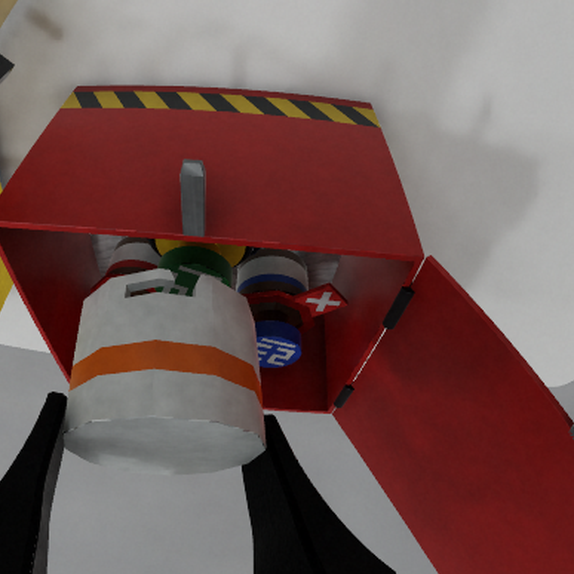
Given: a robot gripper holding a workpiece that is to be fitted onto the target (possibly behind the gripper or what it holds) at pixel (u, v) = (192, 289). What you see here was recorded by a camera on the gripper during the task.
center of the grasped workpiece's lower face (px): (167, 324)
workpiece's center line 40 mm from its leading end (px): (164, 428)
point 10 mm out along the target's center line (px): (189, 308)
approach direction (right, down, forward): [0.13, -0.74, 0.66]
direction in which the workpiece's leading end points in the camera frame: [-0.01, -0.75, 0.66]
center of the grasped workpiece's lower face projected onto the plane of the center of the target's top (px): (178, 270)
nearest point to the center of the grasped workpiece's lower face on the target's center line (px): (183, 342)
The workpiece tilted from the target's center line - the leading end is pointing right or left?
left
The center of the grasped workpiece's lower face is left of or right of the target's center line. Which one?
left
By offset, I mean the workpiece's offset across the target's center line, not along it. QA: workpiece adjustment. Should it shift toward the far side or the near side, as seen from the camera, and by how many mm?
Far side, 11 mm
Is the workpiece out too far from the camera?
No
